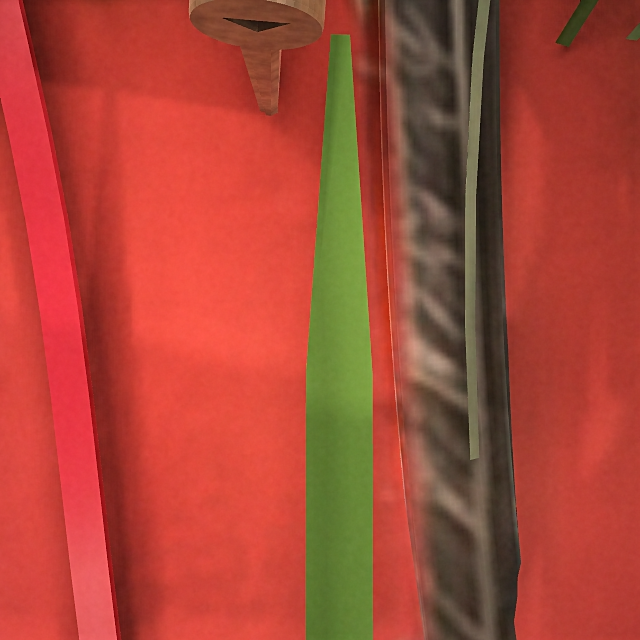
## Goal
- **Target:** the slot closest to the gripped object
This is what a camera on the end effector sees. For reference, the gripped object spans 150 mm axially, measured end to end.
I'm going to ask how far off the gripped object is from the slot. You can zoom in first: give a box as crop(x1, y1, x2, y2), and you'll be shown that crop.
crop(160, 0, 530, 370)
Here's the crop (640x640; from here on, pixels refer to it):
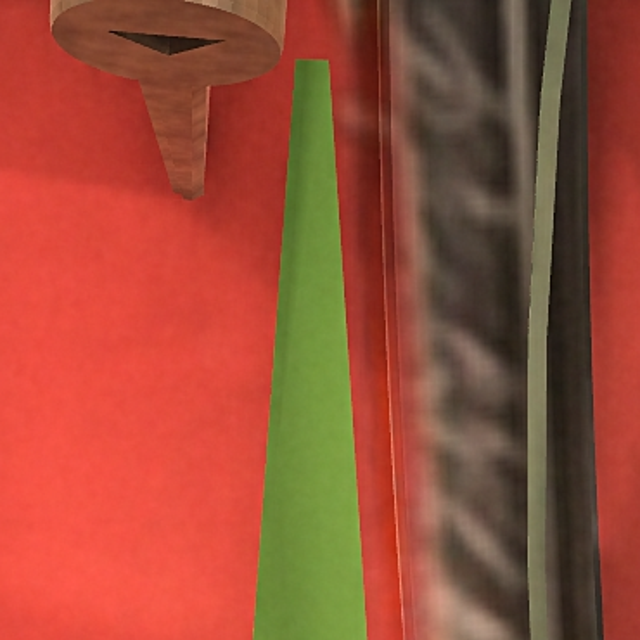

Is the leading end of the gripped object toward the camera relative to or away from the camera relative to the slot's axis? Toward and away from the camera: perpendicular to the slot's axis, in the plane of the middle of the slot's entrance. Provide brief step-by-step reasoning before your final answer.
Leading end at (311,61), slot at (167,45)
Gap along the axis ≈ 1.0 mm
Pushed straight in, it lands at (312,45)
Its miss has a component of 13.7 px toward the camera
Scale that way ≈ 5.89 px/mm
Offset = 13.7 / 5.89 = 2.3 mm
Answer: toward

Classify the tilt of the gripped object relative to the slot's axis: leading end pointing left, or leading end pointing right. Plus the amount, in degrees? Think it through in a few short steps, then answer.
Leading end at (311,61)
30 mm back along its center line: (312,530)
If it were straight, that would be at (279,529)
The difference has a component of 33.0 px right
At about 15.33 px/mm, that's 33.0 / 15.33 = 2.2 mm
Its tail end leans asin(2.2 / 30) = 4° that way, so its leading end points left
Answer: 4° left

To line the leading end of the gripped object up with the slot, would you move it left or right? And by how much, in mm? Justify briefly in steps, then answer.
Leading end at (311,61), slot at (167,45)
Gap along the axis ≈ 1.0 mm
Pushed straight in, it lands at (312,45)
Its miss has a component of 145.1 px right
Scale that way ≈ 15.51 px/mm
Offset = 145.1 / 15.51 = 9.4 mm
Answer: 9.4 mm left
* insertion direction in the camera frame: [0.07, -1.00, -0.05]
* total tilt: 4°
